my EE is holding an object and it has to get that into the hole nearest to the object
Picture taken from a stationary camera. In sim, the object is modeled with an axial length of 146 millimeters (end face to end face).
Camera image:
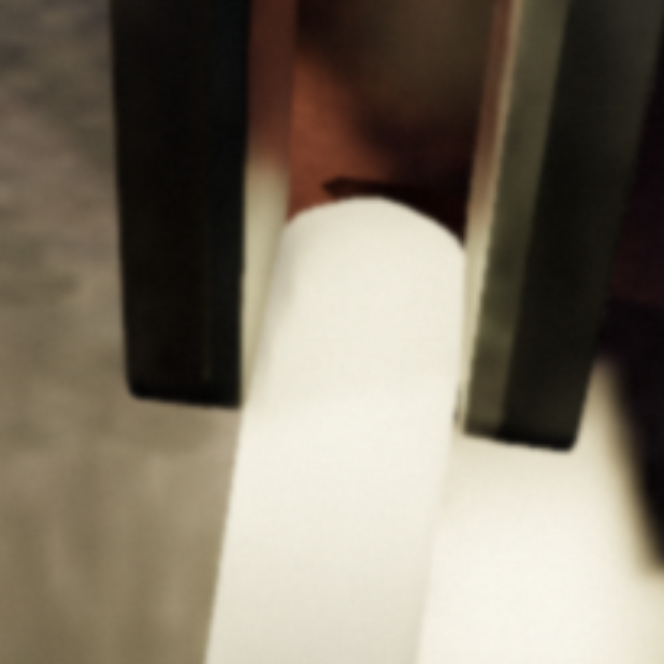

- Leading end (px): (376, 208)
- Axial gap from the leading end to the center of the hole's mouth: 7.5 mm
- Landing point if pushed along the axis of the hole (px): (395, 143)
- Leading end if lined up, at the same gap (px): (401, 268)
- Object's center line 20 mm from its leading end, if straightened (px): (318, 410)

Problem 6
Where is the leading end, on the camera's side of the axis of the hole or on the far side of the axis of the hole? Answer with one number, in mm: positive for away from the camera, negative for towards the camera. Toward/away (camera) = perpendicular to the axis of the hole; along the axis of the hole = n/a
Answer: -3.6

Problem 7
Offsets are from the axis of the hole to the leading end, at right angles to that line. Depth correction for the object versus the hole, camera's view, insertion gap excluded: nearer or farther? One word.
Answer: farther
